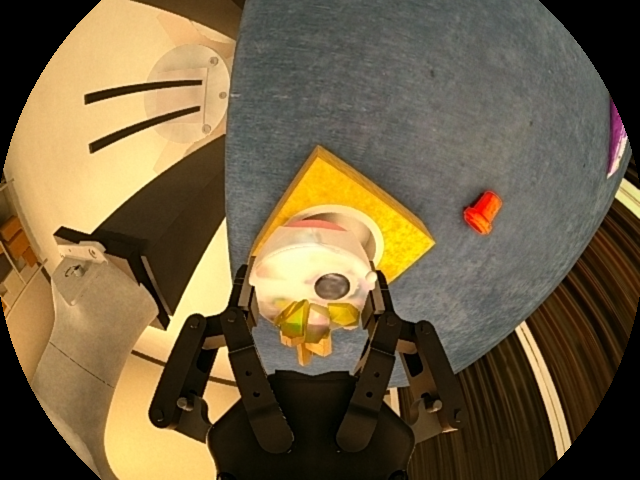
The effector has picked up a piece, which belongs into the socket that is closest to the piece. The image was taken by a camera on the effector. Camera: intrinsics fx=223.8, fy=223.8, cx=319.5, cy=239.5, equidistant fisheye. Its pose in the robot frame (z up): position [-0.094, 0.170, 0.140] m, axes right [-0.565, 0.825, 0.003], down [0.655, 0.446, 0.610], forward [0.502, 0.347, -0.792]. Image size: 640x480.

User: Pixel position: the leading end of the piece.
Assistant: (311, 264)

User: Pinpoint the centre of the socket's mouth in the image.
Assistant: (329, 253)

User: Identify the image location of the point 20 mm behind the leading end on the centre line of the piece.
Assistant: (311, 287)

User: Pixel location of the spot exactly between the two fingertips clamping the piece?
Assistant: (311, 270)

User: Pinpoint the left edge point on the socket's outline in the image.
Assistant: (282, 253)

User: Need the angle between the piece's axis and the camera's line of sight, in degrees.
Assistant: 40

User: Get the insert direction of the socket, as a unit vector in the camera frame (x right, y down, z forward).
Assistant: [0.00, -0.61, 0.79]

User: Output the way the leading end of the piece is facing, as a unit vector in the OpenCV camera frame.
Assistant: [-0.03, -0.55, 0.83]

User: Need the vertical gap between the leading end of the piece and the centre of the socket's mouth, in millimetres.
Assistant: 25

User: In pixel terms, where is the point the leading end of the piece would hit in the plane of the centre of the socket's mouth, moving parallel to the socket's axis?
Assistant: (312, 240)

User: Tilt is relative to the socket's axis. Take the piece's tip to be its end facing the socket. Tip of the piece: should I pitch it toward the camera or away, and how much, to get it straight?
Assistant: Toward, 4°

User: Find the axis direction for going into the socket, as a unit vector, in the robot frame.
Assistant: [0.00, 0.00, -1.00]

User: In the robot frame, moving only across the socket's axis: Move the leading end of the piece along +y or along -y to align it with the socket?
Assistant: +y

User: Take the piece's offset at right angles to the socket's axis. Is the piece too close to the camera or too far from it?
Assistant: Too close

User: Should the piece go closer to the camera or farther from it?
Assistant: Farther

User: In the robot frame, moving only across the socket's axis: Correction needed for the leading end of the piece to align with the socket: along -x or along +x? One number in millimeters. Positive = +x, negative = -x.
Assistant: 2

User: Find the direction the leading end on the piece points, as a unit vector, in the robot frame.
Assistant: [0.07, 0.02, -1.00]
